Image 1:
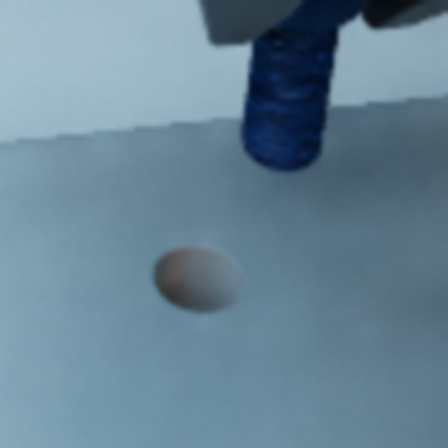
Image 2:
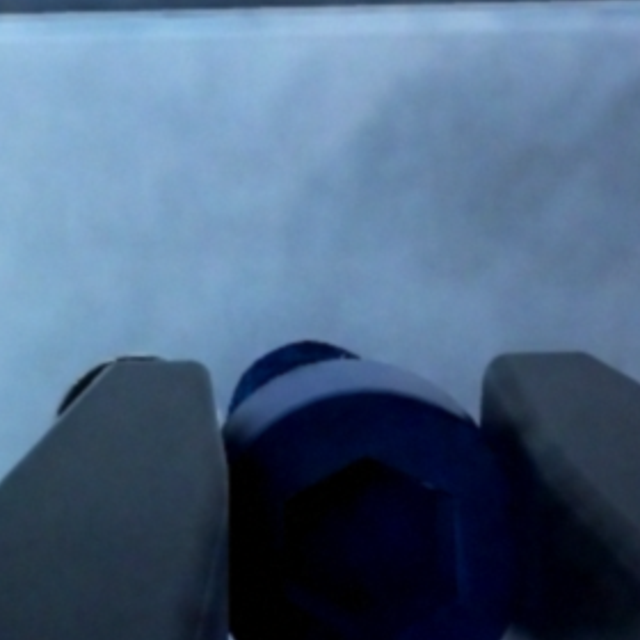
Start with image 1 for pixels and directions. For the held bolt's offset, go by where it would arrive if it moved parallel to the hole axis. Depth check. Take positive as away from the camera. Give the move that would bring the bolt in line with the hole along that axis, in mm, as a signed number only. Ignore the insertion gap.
-6
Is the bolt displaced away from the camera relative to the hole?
Yes
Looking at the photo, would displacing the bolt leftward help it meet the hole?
Yes
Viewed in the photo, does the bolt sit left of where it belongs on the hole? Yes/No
No
